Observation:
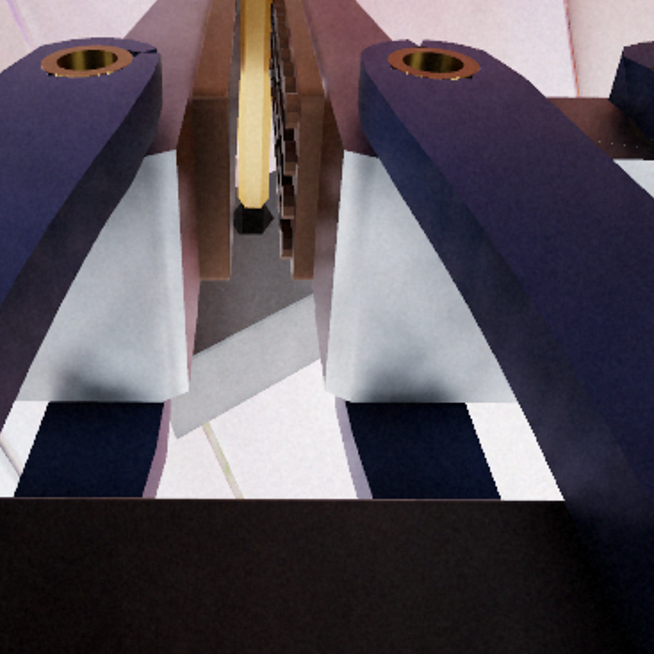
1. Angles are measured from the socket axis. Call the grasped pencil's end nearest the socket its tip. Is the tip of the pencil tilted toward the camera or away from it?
toward
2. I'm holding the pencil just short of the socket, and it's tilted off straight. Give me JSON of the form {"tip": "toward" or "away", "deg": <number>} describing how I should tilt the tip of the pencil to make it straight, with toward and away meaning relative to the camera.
{"tip": "away", "deg": 8}
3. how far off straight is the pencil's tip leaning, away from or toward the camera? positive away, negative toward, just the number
-8°
